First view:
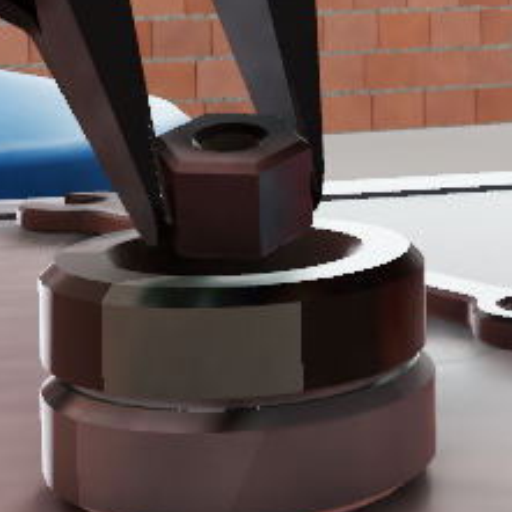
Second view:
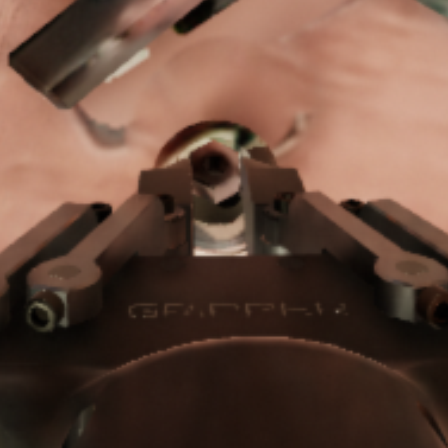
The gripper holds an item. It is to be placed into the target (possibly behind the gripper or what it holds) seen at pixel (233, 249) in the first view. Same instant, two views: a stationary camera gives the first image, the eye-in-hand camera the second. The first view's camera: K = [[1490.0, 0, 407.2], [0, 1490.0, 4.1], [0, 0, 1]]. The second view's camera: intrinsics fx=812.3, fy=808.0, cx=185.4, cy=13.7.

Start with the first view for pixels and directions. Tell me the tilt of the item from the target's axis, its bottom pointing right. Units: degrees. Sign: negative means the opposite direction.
1

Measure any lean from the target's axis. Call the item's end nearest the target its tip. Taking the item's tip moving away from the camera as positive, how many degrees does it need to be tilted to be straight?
-16°

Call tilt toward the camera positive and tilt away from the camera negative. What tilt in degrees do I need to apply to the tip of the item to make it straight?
+16°

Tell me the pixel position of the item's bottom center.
(234, 229)

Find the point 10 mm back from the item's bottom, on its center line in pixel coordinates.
(230, 136)

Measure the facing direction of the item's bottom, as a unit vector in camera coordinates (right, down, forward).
[0.00, 0.95, 0.30]

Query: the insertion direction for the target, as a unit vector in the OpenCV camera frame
[0.02, 1.00, 0.03]

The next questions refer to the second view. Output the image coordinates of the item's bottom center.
(213, 180)

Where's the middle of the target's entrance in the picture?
(214, 181)

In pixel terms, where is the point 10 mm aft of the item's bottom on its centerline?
(214, 163)

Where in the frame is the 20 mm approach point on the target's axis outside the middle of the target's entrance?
(208, 164)

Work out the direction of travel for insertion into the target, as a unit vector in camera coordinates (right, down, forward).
[0.11, 0.41, 0.90]

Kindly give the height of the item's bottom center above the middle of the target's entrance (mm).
2

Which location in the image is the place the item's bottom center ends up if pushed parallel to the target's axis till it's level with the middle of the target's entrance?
(214, 181)

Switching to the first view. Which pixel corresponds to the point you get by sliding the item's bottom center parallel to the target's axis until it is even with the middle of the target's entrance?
(234, 249)

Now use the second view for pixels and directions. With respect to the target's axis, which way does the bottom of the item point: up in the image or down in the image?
down

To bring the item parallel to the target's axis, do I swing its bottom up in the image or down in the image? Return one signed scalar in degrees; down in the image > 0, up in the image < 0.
-15
